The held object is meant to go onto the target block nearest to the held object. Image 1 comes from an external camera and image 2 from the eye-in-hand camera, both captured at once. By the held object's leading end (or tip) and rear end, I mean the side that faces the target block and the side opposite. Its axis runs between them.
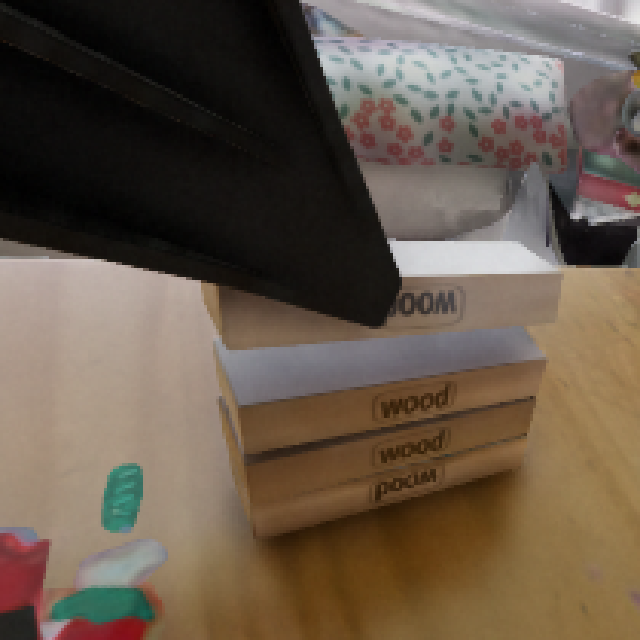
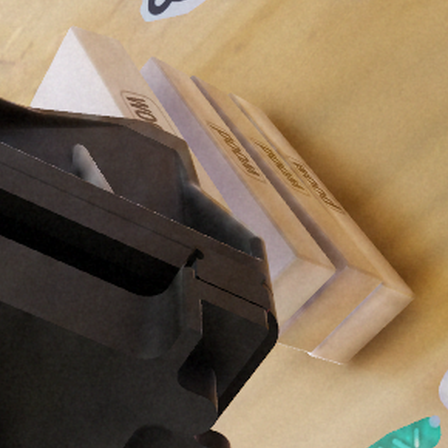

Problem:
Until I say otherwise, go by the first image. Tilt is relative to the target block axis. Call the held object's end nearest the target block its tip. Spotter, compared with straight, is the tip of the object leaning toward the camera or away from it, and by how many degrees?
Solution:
Toward the camera, 11°

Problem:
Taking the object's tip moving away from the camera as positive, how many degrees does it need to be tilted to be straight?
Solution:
11°

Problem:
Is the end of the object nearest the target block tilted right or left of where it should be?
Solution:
right
